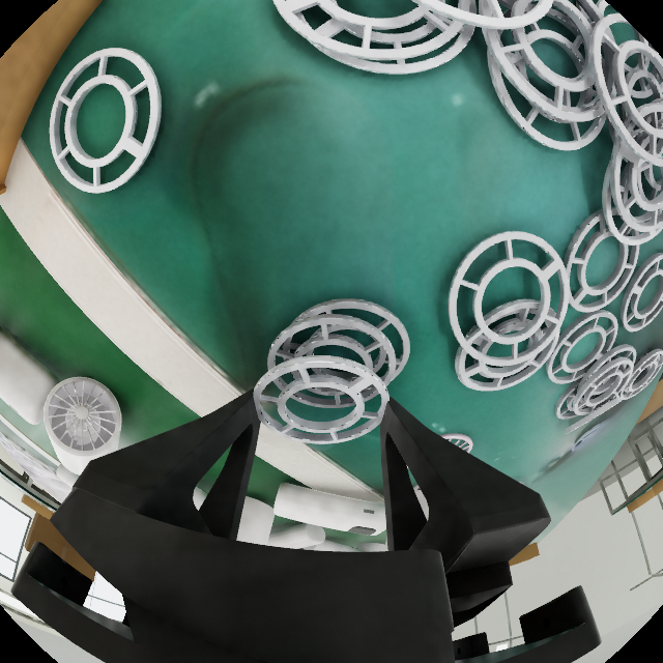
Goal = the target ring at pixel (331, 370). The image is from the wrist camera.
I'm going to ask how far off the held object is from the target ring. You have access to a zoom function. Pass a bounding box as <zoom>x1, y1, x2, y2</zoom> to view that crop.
<zoom>190, 210, 440, 460</zoom>
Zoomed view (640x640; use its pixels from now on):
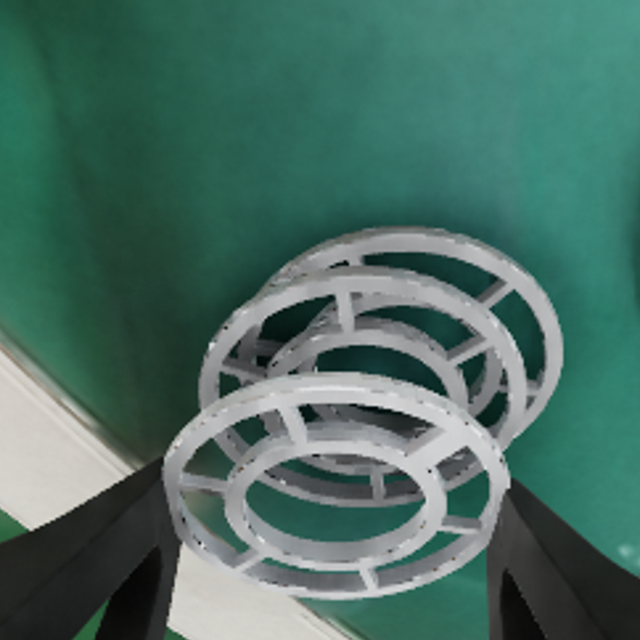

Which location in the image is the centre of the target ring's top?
[363, 410]

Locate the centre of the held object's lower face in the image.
[335, 490]

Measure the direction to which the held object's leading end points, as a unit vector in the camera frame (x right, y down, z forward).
[-0.02, -0.63, 0.78]

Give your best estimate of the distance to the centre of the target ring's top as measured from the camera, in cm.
12.0 cm

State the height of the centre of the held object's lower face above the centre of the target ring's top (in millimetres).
12.1 mm

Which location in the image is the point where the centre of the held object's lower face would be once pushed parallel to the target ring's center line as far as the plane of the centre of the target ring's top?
[337, 431]

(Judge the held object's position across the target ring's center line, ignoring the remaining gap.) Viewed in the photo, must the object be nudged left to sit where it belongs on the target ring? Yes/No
No

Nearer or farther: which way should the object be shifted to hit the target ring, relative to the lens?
Nearer

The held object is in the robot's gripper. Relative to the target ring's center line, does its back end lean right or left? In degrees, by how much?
right, 1.3 deg

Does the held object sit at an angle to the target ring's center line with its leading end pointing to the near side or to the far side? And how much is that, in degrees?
far side, 0.3 deg
